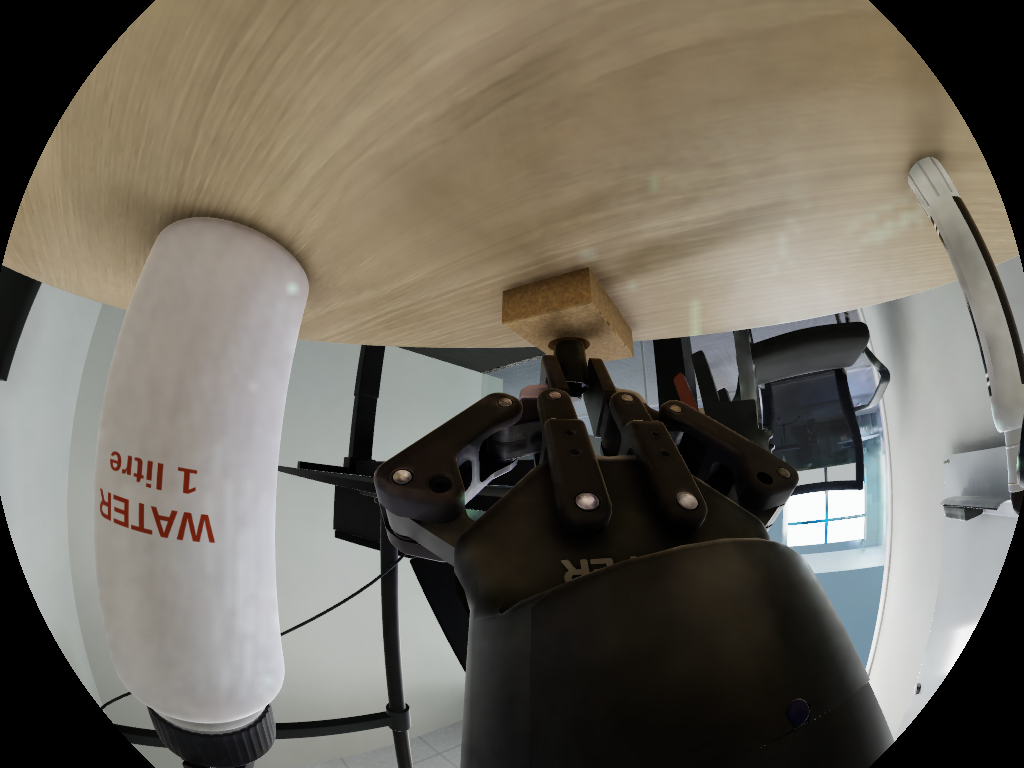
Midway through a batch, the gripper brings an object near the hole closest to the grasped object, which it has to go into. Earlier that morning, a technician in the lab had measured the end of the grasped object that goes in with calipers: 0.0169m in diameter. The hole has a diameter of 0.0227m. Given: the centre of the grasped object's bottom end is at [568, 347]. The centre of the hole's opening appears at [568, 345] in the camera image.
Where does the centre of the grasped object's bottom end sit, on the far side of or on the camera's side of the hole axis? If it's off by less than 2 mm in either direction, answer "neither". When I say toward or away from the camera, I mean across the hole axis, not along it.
camera's side
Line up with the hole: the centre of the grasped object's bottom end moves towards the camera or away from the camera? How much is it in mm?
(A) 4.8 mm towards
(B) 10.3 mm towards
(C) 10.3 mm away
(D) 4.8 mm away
C
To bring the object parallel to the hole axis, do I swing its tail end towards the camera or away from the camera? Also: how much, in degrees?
away, 9°
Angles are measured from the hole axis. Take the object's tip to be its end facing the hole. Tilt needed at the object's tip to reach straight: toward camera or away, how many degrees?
Toward, 9°
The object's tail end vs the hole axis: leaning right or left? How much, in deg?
right, 1°
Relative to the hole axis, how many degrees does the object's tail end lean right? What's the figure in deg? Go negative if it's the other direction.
1
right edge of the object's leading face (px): [584, 346]
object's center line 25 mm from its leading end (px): [571, 392]
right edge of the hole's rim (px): [590, 344]
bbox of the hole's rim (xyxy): [547, 337, 590, 352]
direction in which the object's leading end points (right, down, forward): [0.03, -0.91, 0.42]
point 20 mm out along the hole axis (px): [570, 381]
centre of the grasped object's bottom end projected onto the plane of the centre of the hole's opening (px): [568, 337]
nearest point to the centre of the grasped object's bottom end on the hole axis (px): [569, 354]
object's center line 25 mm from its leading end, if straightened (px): [570, 394]
